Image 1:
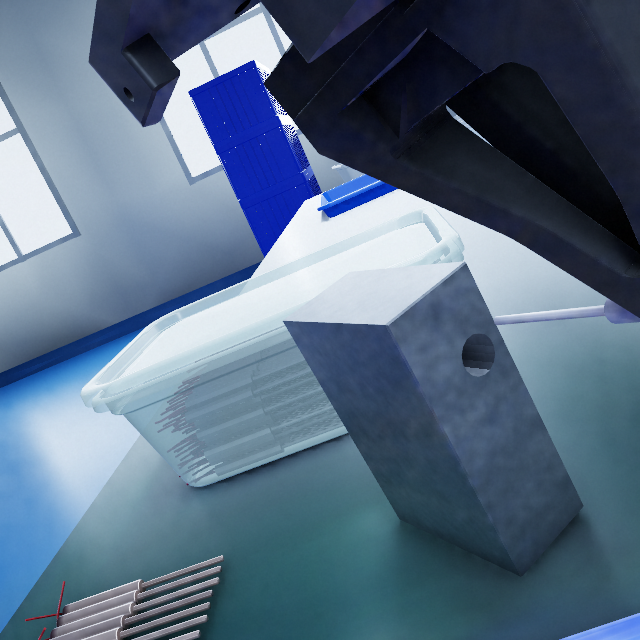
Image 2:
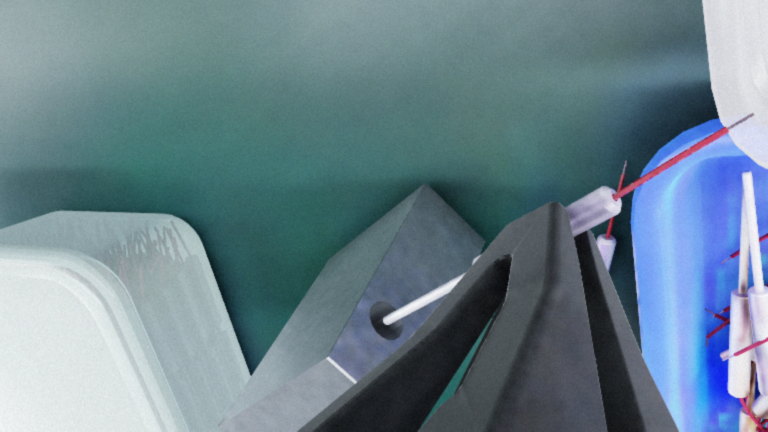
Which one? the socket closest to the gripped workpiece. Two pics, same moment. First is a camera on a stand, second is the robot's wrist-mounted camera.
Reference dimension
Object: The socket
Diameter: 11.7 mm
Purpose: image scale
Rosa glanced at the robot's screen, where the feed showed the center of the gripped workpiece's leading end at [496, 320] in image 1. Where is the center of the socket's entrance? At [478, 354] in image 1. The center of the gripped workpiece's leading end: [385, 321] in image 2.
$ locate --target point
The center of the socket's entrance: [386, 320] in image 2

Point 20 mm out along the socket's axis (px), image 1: [535, 359]
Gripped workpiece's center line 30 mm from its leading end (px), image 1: [588, 312]
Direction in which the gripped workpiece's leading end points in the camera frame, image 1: [-0.43, 0.06, 0.90]
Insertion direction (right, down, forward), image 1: [-0.48, -0.02, 0.88]
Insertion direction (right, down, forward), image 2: [-0.62, 0.49, 0.62]
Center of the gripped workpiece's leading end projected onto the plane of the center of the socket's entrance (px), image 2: [366, 333]
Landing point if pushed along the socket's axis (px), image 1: [473, 320]

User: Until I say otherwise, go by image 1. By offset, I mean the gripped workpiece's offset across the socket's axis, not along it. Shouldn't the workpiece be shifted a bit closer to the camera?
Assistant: No

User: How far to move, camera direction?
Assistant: 2.4 mm away from the camera.

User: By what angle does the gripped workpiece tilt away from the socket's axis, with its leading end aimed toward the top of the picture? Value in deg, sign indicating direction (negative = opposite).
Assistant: -4.2

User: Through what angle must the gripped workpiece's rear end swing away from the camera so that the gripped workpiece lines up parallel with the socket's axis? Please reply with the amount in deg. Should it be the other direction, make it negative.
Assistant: 3.5

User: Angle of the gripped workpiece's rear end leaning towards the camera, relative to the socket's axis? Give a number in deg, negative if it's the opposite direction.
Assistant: 3.5

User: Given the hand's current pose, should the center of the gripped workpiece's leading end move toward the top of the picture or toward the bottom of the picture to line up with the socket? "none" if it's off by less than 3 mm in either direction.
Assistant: Down

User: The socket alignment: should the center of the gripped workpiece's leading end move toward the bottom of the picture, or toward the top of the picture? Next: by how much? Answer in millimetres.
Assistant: Down, 9.2 mm

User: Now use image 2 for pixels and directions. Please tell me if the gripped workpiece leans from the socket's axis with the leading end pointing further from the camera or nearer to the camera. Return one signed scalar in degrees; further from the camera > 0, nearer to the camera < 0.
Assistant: 4.9

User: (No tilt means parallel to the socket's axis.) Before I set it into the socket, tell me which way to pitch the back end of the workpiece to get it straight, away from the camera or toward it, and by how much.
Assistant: Away from the camera by 4.9°
